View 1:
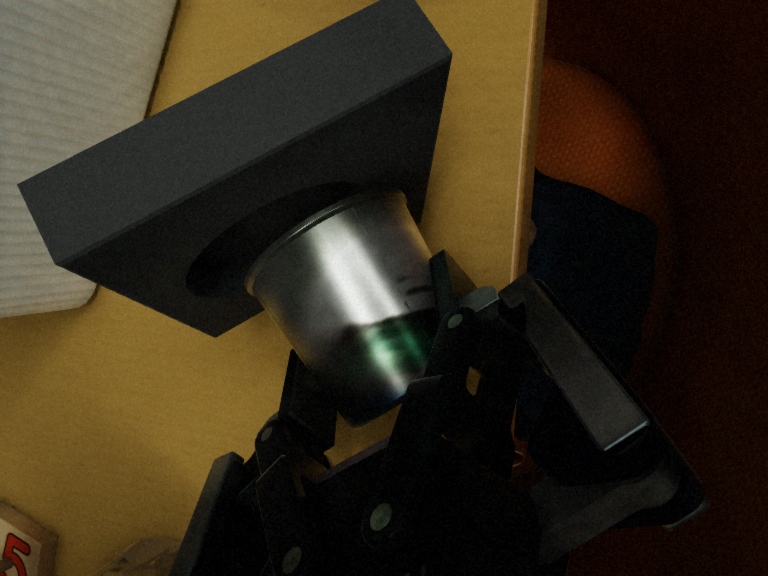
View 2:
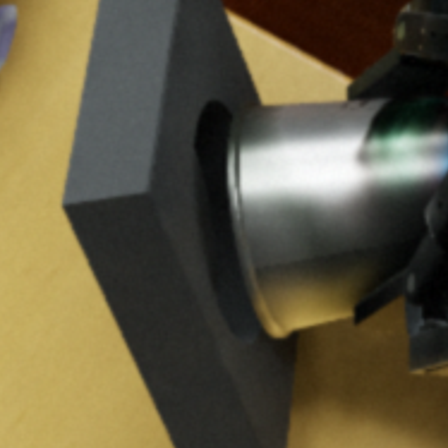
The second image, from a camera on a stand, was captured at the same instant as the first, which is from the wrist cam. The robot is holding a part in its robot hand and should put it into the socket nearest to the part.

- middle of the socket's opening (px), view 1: (281, 244)
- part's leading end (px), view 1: (327, 243)
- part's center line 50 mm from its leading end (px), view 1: (397, 358)
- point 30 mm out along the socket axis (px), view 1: (323, 317)
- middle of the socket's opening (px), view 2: (231, 221)
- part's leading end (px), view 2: (262, 219)
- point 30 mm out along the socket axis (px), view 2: (335, 205)
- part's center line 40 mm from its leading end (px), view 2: (397, 199)
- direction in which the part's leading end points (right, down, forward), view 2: [-0.97, 0.15, 0.21]
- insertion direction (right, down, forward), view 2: [-0.96, 0.15, 0.22]
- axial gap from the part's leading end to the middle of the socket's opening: 3.0 mm
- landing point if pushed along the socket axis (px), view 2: (251, 221)
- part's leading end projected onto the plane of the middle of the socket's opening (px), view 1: (323, 237)

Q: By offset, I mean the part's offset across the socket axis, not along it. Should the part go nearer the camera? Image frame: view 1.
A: Yes

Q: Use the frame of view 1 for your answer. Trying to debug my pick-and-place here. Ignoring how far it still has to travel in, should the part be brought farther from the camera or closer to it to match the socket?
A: Closer

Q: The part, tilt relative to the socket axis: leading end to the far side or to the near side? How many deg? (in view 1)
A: near side, 1 degree

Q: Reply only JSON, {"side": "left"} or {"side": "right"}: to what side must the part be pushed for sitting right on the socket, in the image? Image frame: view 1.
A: {"side": "left"}

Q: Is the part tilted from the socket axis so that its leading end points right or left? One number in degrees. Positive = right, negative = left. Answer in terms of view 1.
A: -1

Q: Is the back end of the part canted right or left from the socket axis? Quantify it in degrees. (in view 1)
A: right, 1 degree
